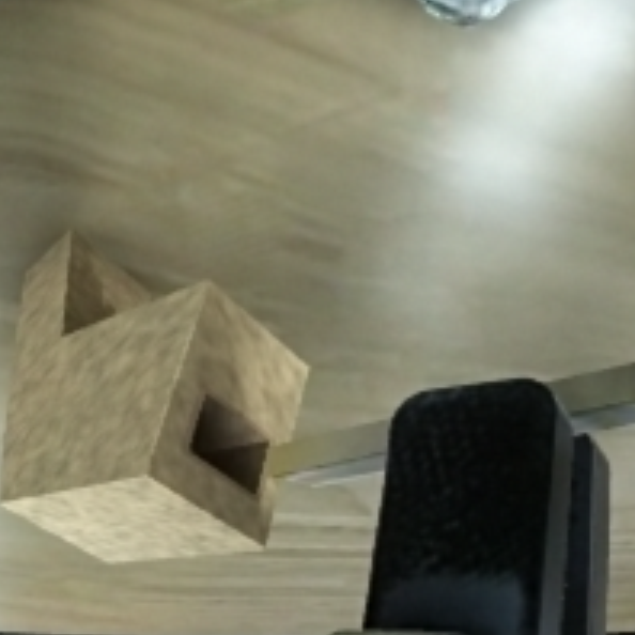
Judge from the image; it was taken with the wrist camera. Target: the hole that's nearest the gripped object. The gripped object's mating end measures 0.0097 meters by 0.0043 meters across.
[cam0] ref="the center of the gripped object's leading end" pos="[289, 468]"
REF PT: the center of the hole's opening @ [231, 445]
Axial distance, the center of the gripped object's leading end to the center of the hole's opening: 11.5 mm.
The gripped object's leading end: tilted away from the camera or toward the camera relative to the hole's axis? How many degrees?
Toward, 3.2°

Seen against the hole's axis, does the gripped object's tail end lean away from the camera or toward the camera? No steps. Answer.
Away

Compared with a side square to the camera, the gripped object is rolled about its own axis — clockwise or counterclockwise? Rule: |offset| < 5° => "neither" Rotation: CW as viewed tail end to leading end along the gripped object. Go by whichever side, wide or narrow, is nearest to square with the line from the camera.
Clockwise

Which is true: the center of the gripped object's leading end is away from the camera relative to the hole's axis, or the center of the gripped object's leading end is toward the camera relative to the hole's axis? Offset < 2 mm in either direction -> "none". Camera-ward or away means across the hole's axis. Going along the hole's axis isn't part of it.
none

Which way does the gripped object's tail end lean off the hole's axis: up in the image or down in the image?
Up

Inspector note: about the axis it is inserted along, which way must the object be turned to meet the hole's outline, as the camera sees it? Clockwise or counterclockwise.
clockwise

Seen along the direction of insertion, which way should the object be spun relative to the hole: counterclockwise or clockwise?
It should be spun clockwise.

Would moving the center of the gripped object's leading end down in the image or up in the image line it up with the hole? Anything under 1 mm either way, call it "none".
Up

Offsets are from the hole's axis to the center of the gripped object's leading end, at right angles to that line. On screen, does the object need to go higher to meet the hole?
Yes

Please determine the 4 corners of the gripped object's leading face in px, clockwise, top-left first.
[268, 446], [309, 460], [309, 488], [268, 476]

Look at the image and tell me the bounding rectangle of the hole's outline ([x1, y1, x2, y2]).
[188, 392, 270, 496]

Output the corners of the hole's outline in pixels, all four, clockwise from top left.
[205, 392], [270, 440], [256, 496], [188, 450]

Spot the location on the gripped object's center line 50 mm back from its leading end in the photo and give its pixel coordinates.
[627, 395]

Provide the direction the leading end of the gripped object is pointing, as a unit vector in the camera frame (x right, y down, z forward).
[-0.88, 0.18, 0.43]

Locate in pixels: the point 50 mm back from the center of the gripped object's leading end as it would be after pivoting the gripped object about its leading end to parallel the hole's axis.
[624, 414]

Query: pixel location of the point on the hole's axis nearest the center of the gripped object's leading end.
[287, 434]

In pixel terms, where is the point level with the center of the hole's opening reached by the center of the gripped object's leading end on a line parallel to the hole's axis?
[233, 477]

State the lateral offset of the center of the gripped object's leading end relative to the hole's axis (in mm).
4.9 mm
